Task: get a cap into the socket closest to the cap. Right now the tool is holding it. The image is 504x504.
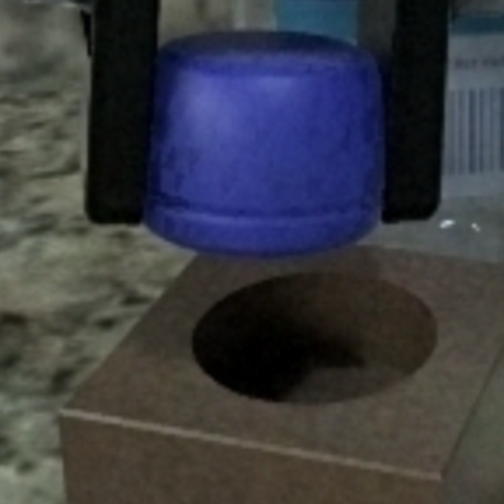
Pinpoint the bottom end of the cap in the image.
[259, 225]
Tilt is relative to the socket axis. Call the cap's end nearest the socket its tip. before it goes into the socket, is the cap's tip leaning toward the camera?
yes
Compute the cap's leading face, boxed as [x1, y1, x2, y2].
[138, 189, 377, 265]
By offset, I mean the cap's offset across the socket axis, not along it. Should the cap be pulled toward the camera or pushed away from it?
pushed
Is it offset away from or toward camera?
Toward
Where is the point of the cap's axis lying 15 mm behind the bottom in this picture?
[265, 109]
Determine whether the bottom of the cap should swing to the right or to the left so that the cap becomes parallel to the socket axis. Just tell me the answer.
right
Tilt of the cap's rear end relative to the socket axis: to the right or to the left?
right
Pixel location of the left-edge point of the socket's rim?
[191, 341]
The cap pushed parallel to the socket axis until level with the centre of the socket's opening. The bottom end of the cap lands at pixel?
[265, 351]
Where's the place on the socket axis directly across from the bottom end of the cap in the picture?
[311, 209]
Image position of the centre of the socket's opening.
[315, 333]
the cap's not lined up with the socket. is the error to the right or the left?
to the left
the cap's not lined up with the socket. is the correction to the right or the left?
to the right
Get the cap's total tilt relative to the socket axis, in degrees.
11°
